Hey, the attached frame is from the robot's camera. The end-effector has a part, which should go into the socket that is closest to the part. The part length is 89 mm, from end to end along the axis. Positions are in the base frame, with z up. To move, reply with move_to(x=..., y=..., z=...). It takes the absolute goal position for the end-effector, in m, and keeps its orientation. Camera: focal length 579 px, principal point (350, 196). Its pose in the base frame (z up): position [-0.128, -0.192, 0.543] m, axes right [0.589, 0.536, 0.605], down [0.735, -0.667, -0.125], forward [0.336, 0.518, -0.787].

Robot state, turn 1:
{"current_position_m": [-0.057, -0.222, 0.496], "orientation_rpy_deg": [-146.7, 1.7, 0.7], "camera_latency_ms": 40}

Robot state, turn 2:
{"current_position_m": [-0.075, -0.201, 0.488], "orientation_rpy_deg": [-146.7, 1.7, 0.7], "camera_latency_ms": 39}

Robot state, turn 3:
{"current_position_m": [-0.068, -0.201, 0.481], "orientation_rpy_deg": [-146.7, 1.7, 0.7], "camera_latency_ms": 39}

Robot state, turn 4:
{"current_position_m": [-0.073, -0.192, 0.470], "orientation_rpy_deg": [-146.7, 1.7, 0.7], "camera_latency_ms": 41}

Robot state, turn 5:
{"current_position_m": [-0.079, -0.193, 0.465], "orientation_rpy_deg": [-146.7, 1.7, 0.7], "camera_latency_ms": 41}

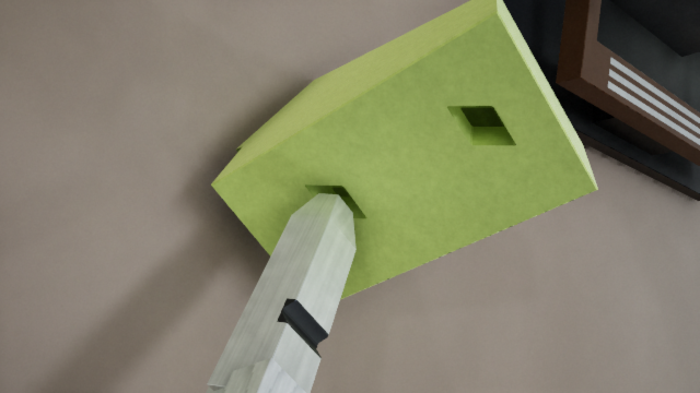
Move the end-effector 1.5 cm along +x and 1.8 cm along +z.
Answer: move_to(x=-0.064, y=-0.193, z=0.483)

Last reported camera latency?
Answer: 41 ms

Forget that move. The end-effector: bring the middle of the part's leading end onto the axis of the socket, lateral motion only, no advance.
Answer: move_to(x=-0.078, y=-0.194, z=0.464)
